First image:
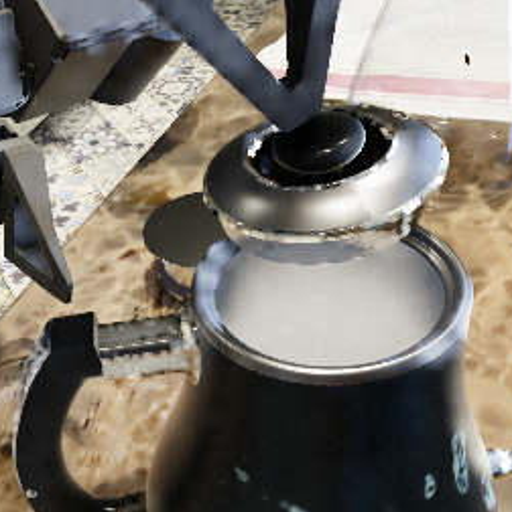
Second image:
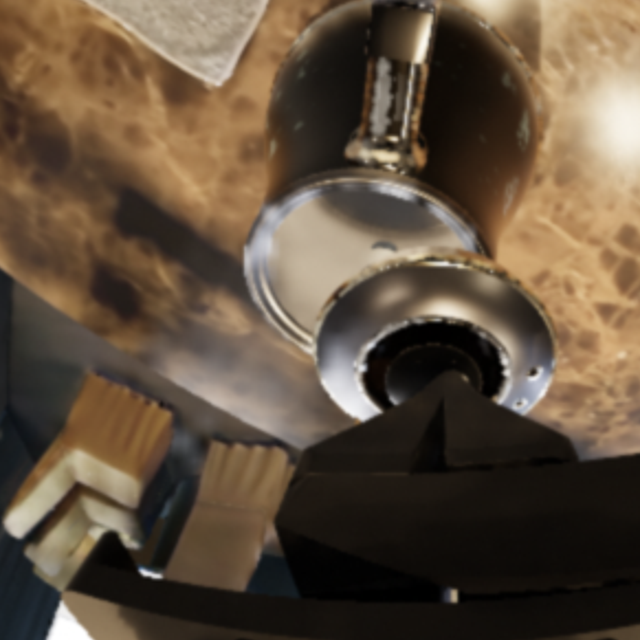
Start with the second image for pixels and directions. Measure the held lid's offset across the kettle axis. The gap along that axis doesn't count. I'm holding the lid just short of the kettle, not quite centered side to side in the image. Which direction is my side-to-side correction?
Leftward.
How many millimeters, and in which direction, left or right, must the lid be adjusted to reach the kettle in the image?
26.1 mm, left
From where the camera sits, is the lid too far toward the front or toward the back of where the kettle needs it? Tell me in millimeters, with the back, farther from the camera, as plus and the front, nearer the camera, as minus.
+4.2 mm
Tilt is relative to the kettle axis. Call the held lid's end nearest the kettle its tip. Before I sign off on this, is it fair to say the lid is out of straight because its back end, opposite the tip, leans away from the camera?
No
